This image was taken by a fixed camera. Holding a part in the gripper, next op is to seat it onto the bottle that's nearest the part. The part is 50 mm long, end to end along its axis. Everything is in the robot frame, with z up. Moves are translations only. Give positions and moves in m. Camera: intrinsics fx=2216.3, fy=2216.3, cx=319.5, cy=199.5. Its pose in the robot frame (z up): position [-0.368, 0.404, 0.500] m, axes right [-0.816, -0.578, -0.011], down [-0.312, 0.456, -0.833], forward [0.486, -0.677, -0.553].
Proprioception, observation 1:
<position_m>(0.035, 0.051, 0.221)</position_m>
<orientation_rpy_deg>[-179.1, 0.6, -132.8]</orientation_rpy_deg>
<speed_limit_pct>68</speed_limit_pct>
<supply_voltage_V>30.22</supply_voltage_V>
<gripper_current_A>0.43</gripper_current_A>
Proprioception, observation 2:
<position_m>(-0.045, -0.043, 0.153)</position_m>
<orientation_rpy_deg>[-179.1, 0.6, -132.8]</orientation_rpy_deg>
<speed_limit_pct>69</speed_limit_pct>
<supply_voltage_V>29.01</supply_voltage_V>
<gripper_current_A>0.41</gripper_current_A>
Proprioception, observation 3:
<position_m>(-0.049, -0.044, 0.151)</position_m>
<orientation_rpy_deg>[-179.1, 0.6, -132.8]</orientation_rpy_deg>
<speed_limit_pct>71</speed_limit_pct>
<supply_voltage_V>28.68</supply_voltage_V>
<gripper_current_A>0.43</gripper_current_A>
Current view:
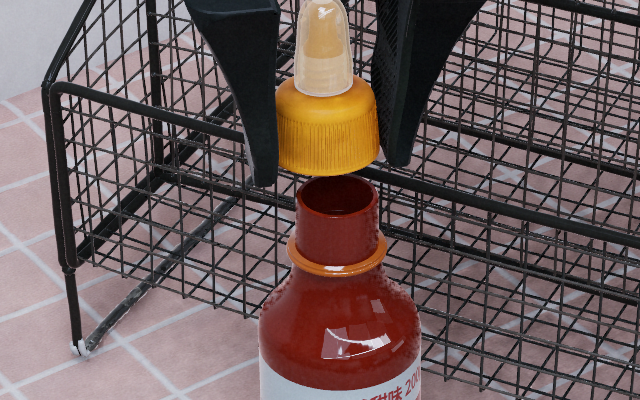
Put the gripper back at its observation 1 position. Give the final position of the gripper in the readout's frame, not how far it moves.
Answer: (0.035, 0.051, 0.221)

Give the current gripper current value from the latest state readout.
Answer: 0.43 A
